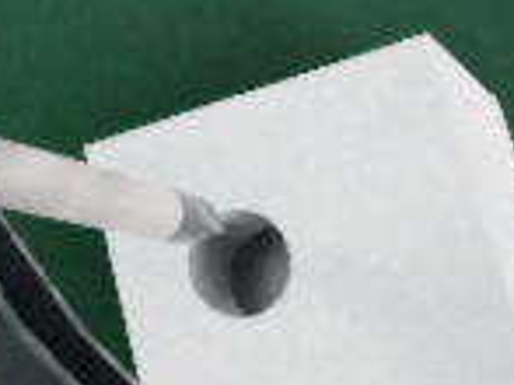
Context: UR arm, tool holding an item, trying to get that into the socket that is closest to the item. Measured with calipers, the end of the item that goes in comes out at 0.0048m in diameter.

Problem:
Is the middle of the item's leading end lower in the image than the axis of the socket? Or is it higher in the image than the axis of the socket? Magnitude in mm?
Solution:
Higher, 2.4 mm
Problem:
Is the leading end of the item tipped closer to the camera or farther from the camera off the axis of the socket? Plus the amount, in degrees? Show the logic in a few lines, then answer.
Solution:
Leading end at (216, 227)
30 mm back along its center line: (77, 188)
If it were straight, that would be at (92, 175)
The difference has a component of 9.6 px farther from the camera
At about 11.59 px/mm, that's 9.6 / 11.59 = 0.8 mm
Its back end leans asin(0.8 / 30) = 2° that way, so its leading end points closer to the camera
=> Closer, 2 degrees
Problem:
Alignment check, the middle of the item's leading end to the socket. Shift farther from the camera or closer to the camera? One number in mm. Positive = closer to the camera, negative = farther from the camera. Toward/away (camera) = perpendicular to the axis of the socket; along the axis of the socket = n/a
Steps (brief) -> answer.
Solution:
Leading end at (216, 227), socket at (238, 263)
Gap along the axis ≈ 16.7 mm
Pushed straight in, it lands at (271, 250)
Its miss has a component of 26.3 px closer to the camera
Scale that way ≈ 9.71 px/mm
Offset = 26.3 / 9.71 = 2.7 mm
=> -2.7
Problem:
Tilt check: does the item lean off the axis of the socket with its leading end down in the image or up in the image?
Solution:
Up
